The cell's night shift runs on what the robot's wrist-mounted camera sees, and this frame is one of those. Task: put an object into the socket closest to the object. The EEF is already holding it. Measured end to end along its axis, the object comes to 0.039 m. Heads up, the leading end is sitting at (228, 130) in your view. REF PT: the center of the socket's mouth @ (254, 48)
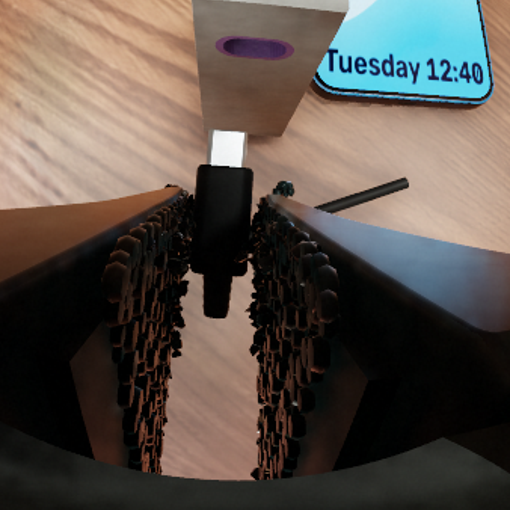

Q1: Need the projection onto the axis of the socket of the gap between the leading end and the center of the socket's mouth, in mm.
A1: 15.3 mm
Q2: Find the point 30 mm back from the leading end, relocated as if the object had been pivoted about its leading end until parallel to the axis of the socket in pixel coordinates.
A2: (217, 275)
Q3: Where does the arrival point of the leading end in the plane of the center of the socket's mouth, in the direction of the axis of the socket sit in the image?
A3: (234, 63)
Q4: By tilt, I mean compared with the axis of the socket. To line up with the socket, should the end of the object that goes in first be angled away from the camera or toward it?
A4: away
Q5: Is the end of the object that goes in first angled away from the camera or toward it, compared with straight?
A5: toward
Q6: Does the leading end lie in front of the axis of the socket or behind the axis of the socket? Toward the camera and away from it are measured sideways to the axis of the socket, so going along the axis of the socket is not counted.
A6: behind
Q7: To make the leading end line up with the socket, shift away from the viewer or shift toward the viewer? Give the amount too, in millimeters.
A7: toward, 8.6 mm
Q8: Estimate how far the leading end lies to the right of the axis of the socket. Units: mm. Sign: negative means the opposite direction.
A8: -4.1
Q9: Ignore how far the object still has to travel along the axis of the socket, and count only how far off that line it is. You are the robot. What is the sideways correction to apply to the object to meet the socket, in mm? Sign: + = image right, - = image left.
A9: +4.1 mm
